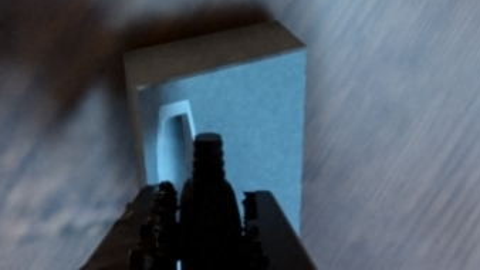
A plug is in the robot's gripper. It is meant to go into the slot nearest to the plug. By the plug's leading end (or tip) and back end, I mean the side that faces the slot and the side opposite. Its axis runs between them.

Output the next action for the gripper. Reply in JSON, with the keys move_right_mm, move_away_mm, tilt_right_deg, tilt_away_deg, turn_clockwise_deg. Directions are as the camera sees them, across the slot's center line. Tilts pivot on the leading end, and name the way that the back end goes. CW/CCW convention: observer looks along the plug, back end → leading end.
{"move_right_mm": 0.3, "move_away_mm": 7.4, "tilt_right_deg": -6, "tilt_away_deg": 20, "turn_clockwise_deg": 0}
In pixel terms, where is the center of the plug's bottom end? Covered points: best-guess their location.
(196,235)
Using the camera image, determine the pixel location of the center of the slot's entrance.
(180,191)
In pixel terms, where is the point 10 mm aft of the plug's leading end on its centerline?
(213,263)
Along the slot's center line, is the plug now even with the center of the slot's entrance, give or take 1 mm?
No
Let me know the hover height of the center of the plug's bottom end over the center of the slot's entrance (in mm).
18.7 mm
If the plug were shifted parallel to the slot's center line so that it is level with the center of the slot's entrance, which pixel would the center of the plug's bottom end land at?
(170,170)
